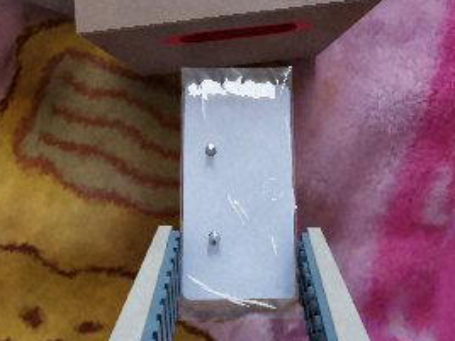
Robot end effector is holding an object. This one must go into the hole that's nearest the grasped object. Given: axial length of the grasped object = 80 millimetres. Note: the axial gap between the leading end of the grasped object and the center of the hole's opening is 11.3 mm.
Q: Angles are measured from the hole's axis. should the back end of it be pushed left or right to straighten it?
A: right
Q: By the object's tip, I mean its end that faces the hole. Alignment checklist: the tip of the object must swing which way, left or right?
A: left
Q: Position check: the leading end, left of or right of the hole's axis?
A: Left
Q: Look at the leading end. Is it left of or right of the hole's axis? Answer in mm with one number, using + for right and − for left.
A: -2
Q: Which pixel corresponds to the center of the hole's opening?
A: (238, 33)
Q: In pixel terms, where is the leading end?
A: (236, 66)
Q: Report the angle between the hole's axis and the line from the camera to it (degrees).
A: 73.6
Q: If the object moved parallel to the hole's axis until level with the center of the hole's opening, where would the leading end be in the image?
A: (232, 35)
